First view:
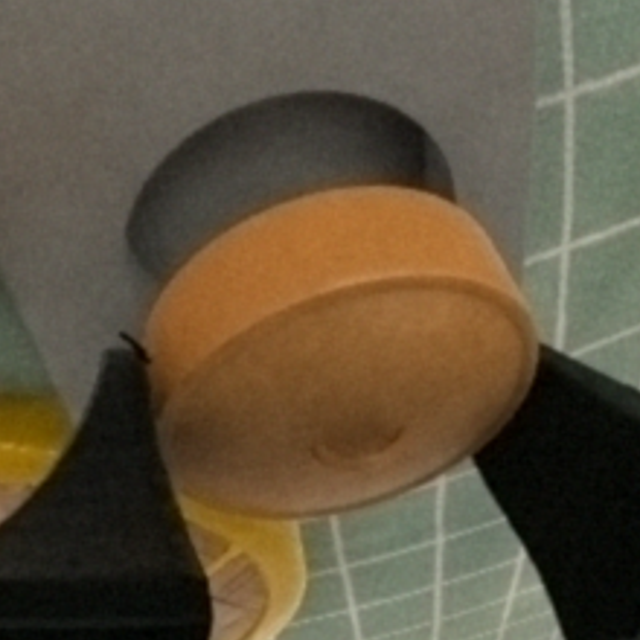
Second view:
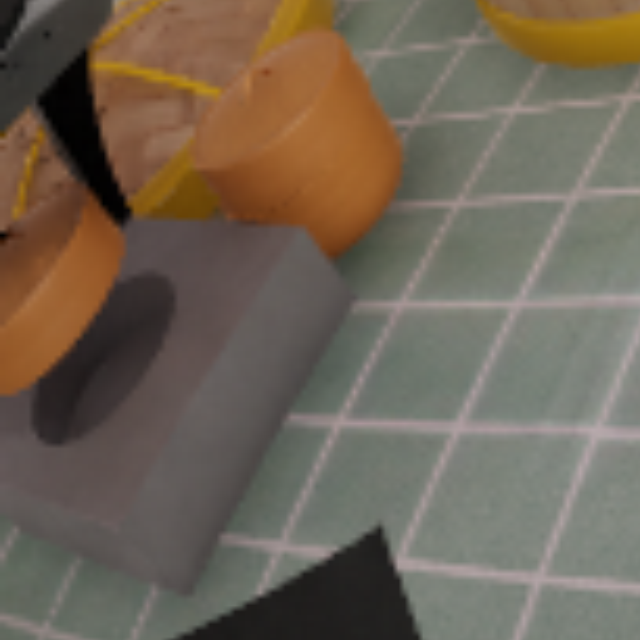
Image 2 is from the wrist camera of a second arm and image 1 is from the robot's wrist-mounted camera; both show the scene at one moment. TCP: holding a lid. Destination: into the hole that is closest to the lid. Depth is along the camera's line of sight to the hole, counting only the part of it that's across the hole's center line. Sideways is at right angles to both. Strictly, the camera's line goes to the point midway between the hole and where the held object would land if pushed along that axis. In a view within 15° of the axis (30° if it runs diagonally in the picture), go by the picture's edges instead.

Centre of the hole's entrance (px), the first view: (295, 246)
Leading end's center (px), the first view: (327, 335)
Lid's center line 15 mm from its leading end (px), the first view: (349, 407)
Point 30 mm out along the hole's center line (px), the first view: (335, 370)
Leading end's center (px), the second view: (54, 309)
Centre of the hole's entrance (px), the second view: (101, 355)
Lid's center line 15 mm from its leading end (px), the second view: (21, 269)
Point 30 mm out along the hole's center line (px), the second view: (38, 279)
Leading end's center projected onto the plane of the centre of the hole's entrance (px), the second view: (94, 357)
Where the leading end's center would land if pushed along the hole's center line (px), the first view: (302, 260)

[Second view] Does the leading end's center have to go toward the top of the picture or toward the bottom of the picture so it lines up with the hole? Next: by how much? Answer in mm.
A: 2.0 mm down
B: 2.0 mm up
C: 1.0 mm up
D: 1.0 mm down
B

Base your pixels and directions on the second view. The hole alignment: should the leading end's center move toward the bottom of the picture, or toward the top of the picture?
Up

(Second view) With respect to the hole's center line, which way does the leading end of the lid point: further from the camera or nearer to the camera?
Nearer

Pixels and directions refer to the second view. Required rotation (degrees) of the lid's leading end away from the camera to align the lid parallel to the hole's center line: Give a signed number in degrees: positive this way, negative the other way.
3

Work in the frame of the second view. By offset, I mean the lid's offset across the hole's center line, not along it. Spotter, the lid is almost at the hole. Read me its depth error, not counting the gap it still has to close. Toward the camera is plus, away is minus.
-3.3 mm

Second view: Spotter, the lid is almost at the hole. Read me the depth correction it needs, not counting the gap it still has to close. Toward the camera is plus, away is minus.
+3.3 mm

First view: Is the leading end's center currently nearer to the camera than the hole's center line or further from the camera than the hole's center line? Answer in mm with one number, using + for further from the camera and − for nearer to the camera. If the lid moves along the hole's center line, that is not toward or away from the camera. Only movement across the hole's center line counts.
3.9

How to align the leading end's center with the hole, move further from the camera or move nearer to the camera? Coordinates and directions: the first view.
Nearer
